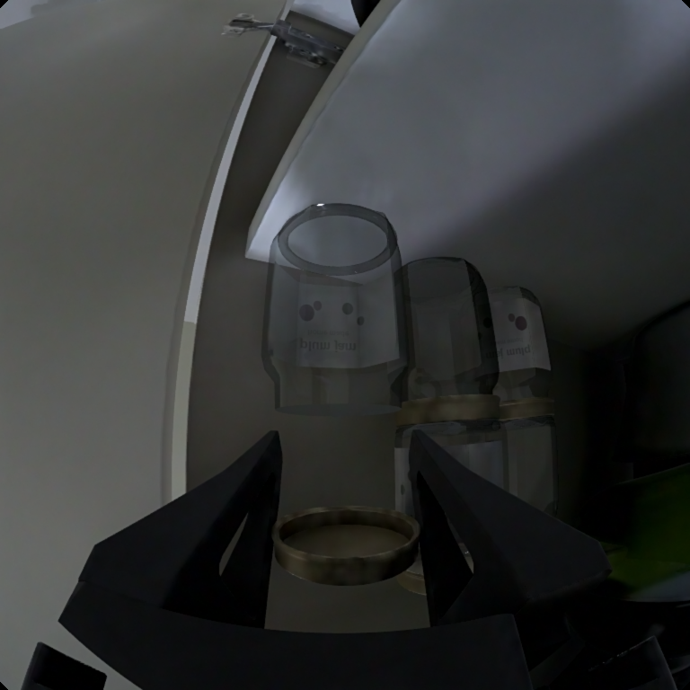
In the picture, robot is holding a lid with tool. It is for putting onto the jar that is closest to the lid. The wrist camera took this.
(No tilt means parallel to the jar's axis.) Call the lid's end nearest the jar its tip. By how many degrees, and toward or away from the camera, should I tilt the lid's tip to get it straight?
6.9 degrees, away from the camera.
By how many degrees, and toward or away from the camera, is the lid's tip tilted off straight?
6.9 degrees, toward the camera.
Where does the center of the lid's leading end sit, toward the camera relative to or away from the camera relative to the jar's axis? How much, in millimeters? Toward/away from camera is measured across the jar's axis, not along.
Unclear from this view: somewhere between 10 mm toward and 4 mm away. A closer look or another angle would help.
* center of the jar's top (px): [338, 411]
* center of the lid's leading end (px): [346, 526]
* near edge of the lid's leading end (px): [347, 558]
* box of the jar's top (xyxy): [275, 404, 402, 416]
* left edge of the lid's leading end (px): [272, 524]
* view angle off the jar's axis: 84.5°
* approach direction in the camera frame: [-0.01, -0.96, 0.29]
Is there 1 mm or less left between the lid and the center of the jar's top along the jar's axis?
no
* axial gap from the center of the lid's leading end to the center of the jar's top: 38 mm
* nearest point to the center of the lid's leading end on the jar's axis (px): [339, 526]
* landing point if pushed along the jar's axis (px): [345, 411]
